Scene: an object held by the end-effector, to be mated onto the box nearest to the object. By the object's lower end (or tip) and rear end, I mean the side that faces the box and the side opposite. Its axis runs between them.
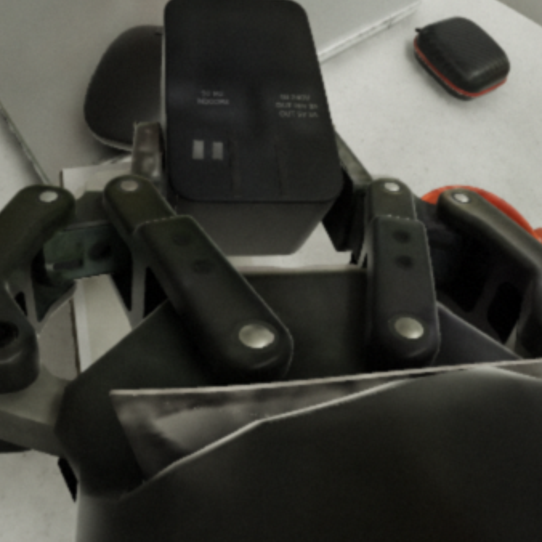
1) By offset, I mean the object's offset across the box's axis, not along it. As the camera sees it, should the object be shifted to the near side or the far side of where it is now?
the near side
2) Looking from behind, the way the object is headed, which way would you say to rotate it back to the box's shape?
Counterclockwise.
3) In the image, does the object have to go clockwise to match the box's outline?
No.
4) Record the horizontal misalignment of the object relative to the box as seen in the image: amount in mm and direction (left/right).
4.9 mm right
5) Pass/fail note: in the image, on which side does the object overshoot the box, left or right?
Right
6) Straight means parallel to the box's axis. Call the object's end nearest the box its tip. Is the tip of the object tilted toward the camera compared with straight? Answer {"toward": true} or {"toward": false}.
{"toward": false}
